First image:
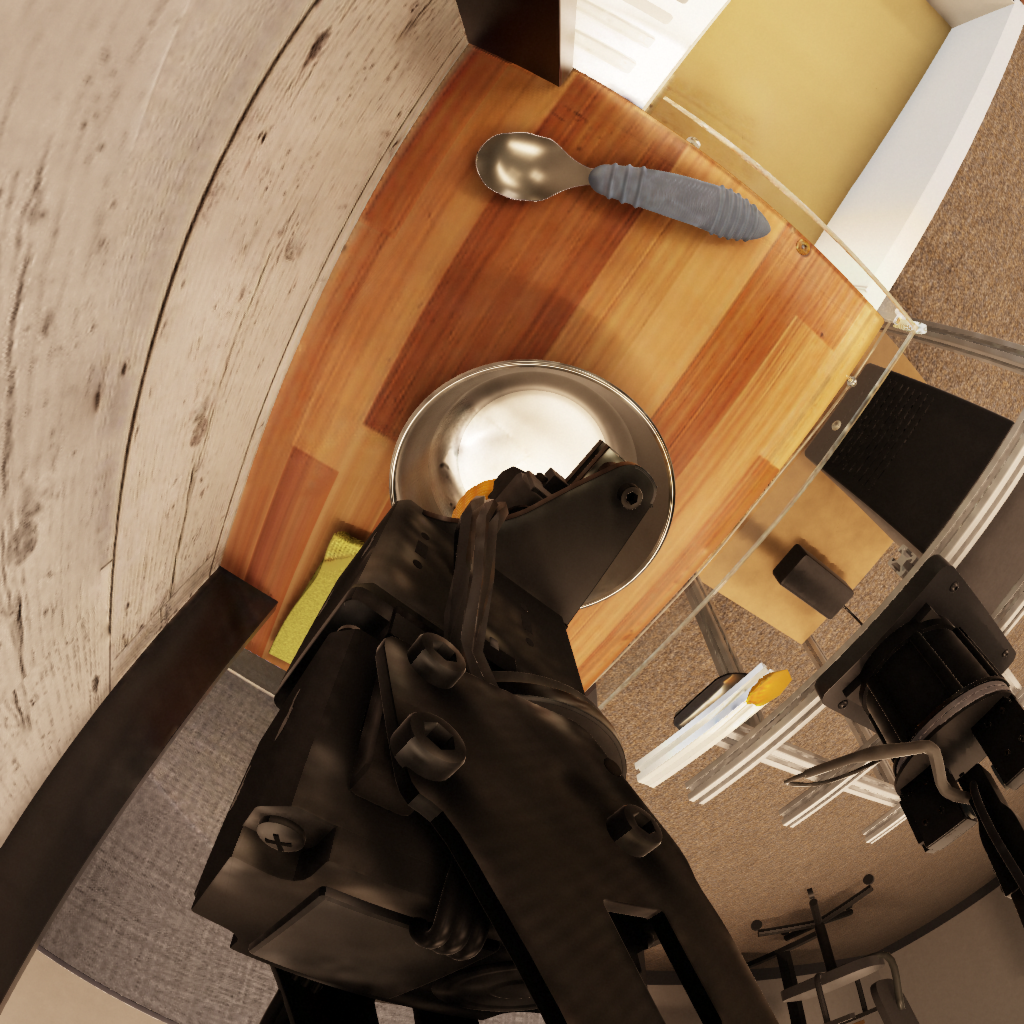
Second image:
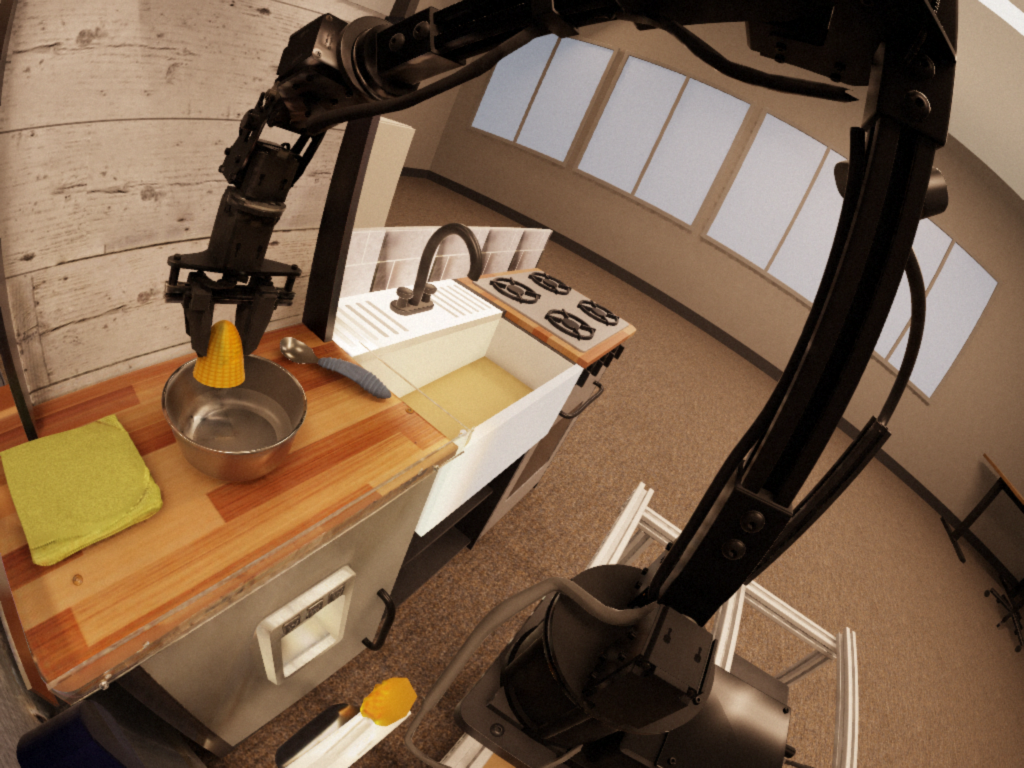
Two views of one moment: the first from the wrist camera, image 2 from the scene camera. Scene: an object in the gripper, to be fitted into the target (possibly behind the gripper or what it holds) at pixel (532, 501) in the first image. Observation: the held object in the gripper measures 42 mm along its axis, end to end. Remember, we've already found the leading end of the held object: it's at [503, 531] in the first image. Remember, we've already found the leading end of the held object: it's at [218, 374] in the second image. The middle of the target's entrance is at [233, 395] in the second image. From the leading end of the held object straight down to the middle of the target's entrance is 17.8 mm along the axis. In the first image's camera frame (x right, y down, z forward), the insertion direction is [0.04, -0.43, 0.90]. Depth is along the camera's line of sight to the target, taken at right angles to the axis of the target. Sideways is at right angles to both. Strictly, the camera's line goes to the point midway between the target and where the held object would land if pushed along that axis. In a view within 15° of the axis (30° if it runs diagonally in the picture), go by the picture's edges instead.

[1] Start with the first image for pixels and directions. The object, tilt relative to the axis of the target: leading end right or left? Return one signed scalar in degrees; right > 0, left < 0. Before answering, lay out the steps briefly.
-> Leading end at [503, 531]
10 mm back along its center line: [501, 538]
If it were straight, that would be at [501, 543]
The difference has a component of 0.7 px left
At about 2.77 px/mm, that's 0.7 / 2.77 = 0.3 mm
Its tail end leans asin(0.3 / 10) = 2° that way, so its leading end points right
=> 2
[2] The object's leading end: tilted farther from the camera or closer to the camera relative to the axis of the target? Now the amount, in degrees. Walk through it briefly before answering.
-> If it were straight, the object would be seen about 28° from end-on
It's seen about 16° from end-on
Its tail end leans 28 - 16 = 12° closer to the camera, so its leading end points farther from the camera
=> farther, 12 degrees
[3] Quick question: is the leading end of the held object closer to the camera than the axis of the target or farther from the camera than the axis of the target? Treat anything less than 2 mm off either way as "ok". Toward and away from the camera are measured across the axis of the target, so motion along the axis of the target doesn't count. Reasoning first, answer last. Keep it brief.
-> The first image: leading end at [503, 531], target at [532, 501]
The second image: leading end at [218, 374], target at [233, 395]
Let g be the gap along the axis, d the offset away from the first image's camera, and s the offset to the right in the first image
s ≈ -10.8 mm
In the first image it looks 11.2 mm out along the axis: 0.41 g + 0.91 d + 0.06 s = 11.2
In the second image it looks 15.0 mm out along the axis: 0.77 g - 0.53 d - 0.36 s = 15.0
Solving: g = 17.9 mm, d = 5.0 mm
=> farther
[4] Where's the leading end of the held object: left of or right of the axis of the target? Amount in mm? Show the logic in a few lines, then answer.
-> Leading end at [503, 531], target at [532, 501]
Gap along the axis ≈ 17.8 mm
Pushed straight in, it lands at [505, 510]
Its miss has a component of 26.5 px left
Scale that way ≈ 2.45 px/mm
Offset = 26.5 / 2.45 = 10.8 mm
=> left, 10.8 mm
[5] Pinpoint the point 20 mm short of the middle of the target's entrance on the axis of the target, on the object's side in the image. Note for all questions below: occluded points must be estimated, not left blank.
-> [532, 524]
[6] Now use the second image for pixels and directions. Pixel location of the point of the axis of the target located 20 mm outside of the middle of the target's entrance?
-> [234, 374]
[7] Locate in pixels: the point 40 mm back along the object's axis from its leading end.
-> [225, 323]
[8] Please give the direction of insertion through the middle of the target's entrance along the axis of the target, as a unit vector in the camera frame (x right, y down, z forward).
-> [-0.37, 0.79, 0.50]
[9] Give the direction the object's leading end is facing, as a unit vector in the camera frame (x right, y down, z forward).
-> [-0.35, 0.89, 0.31]
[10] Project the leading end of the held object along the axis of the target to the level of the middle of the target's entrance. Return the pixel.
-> [219, 393]
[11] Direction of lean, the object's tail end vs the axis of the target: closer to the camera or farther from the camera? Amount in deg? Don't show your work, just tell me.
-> farther, 11 degrees
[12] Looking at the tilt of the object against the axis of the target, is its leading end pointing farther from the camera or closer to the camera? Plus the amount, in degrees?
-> closer, 11 degrees
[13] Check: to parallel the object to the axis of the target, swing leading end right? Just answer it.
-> yes
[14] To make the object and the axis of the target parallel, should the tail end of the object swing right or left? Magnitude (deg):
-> left, 6 degrees
